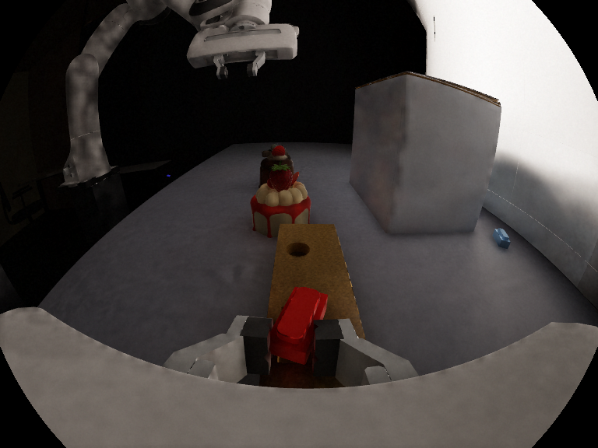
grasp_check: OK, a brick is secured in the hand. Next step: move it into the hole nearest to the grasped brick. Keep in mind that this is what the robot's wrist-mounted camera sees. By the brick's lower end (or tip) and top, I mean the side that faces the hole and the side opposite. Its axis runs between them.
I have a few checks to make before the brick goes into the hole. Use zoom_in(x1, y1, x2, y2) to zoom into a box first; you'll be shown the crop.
zoom_in(230, 270, 380, 420)
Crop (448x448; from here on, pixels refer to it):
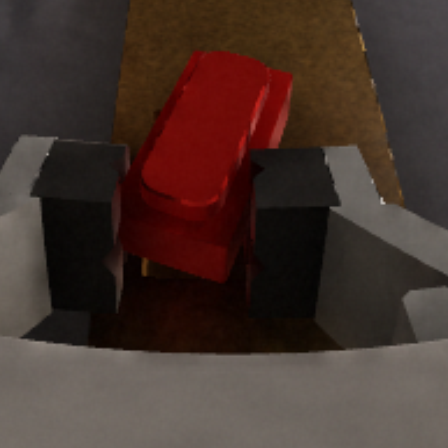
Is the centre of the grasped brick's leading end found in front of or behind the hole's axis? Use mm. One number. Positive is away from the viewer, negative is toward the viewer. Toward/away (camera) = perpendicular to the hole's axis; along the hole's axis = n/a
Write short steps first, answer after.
Lower end at (207, 178), hole at (203, 187)
Gap along the axis ≈ 8.2 mm
Pushed straight in, it lands at (207, 207)
Its miss has a component of 19.9 px toward the viewer
Scale that way ≈ 5.15 px/mm
Offset = 19.9 / 5.15 = 3.9 mm
Answer: -3.9
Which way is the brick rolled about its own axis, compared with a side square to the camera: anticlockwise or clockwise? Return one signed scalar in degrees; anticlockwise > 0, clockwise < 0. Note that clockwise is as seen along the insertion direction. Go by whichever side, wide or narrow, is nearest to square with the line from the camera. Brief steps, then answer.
Across its lower end, its midline runs from (157, 162) to (260, 193)
Square to the camera, that would run from (152, 176) to (263, 179)
So it's rolled about 19° clockwise
Answer: -19
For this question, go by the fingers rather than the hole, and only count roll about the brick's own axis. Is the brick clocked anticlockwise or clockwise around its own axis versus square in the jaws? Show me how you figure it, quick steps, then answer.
Across its lower end, its midline runs from (157, 162) to (260, 193)
Square in the fingers, that would run from (152, 176) to (263, 178)
So it's rolled about 19° clockwise
Answer: Clockwise
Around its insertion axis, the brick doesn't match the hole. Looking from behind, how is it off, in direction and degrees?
Clockwise by 20°
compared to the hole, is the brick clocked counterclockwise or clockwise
clockwise
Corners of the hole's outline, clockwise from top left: (153, 109), (253, 110), (264, 277), (141, 276)
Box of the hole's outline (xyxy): [141, 109, 264, 277]
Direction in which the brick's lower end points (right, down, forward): [-0.01, 0.88, 0.48]
